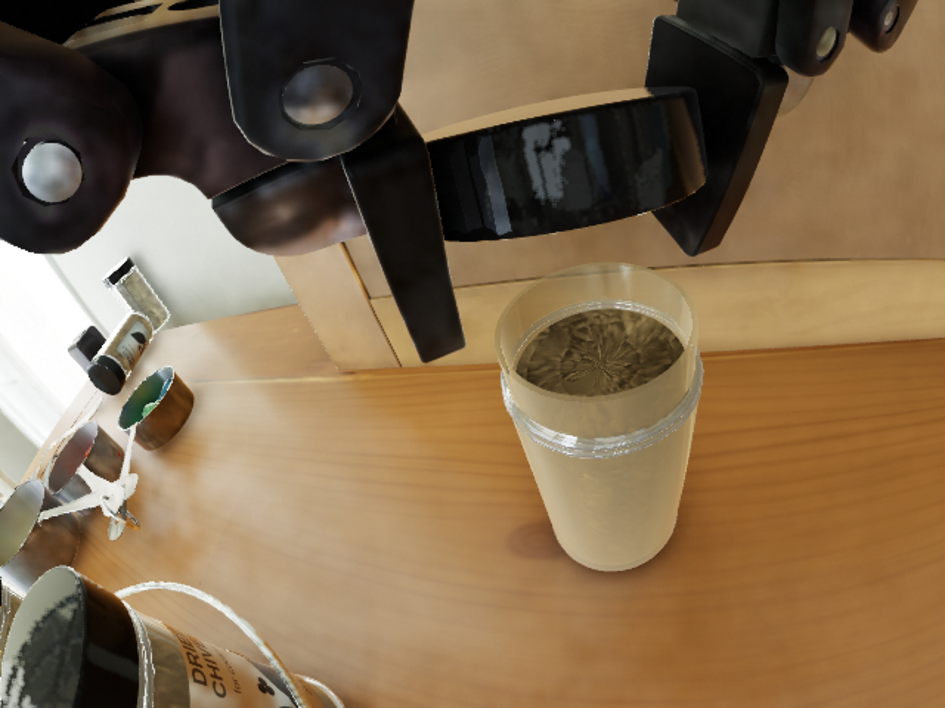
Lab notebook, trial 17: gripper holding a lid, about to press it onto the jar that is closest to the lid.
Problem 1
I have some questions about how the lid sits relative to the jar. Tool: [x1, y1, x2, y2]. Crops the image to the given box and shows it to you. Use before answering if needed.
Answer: [260, 0, 810, 550]
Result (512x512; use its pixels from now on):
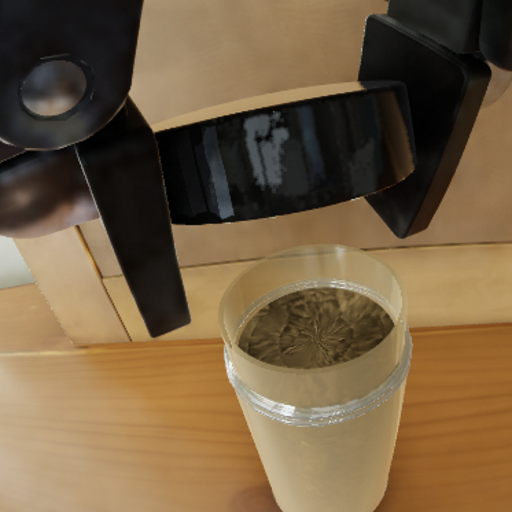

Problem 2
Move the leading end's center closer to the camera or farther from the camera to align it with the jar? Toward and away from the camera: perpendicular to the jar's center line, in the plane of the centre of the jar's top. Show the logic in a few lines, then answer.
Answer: Leading end at (276, 172), jar at (311, 297)
Gap along the axis ≈ 29.3 mm
Pushed straight on, it lands at (302, 305)
Its miss has a component of 6.6 px closer to the camera
Scale that way ≈ 3.19 px/mm
Offset = 6.6 / 3.19 = 2.1 mm
Answer: Farther

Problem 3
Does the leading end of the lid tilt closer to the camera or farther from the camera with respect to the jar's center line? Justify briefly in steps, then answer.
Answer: If it were straight, the lid would be seen about 68° from end-on
It's seen about 77° from end-on
Its tail end leans 77 - 68 = 9° farther from the camera, so its leading end points closer to the camera
Answer: Closer

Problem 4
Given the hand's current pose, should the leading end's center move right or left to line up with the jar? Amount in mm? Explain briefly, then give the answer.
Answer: Leading end at (276, 172), jar at (311, 297)
Gap along the axis ≈ 29.3 mm
Pushed straight on, it lands at (302, 305)
Its miss has a component of 9.9 px left
Scale that way ≈ 4.82 px/mm
Offset = 9.9 / 4.82 = 2.1 mm
Answer: Right, 2.1 mm

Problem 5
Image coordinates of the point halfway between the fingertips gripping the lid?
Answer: (274, 239)

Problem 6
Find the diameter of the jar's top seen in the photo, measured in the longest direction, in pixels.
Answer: 191 px

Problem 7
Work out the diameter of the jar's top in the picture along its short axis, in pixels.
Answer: 128 px

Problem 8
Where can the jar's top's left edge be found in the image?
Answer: (216, 312)

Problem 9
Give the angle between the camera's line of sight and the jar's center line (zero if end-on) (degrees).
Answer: 50°

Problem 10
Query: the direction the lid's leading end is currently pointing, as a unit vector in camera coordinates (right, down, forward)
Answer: [0.27, 0.81, 0.52]

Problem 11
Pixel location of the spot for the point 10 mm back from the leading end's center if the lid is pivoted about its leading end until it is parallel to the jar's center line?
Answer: (262, 115)
